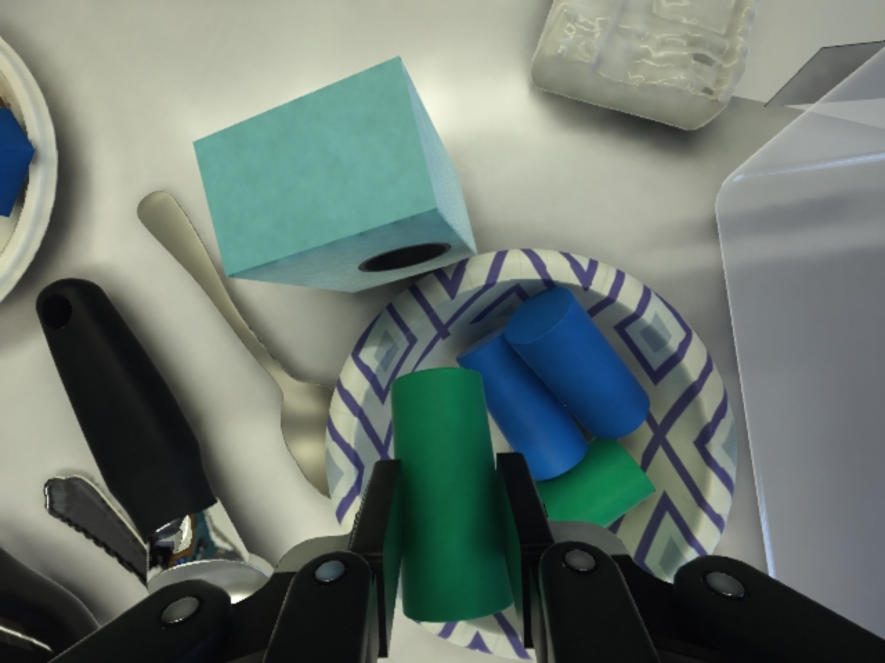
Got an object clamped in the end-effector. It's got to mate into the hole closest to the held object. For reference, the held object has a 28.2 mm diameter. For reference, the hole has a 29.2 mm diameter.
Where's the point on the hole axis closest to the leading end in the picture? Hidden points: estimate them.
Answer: [434, 376]
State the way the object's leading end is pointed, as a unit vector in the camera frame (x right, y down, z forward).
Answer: [-0.11, -0.92, 0.38]
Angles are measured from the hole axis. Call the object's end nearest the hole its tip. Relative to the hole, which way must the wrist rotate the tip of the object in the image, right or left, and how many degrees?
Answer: Left, 8 degrees
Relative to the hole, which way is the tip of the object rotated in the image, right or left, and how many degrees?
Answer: Right, 8 degrees
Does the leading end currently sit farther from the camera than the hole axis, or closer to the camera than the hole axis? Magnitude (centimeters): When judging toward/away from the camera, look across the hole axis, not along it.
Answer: Can't tell exactly from this view: somewhere between 1.90 cm closer and 0.90 cm closer. I'd look again from closer, or from another side.
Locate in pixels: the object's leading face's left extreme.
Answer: [390, 386]
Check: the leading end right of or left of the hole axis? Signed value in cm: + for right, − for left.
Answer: 0.00
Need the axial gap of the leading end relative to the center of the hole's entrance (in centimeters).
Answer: 4.24 cm
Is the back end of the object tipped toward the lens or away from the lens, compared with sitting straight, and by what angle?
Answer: Toward the lens, 22°
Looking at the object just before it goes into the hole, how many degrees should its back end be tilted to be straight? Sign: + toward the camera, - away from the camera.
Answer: -22°
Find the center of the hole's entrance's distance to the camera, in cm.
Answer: 14.1 cm
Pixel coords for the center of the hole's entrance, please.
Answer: [405, 258]
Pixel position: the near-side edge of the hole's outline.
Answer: [402, 248]
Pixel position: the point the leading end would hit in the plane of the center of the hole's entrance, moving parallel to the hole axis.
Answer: [402, 248]
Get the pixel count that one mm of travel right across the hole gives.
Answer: 2.9
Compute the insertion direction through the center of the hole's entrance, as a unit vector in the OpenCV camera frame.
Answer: [-0.24, -0.97, 0.01]
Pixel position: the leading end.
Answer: [436, 381]
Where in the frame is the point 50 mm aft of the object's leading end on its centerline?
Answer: [455, 567]
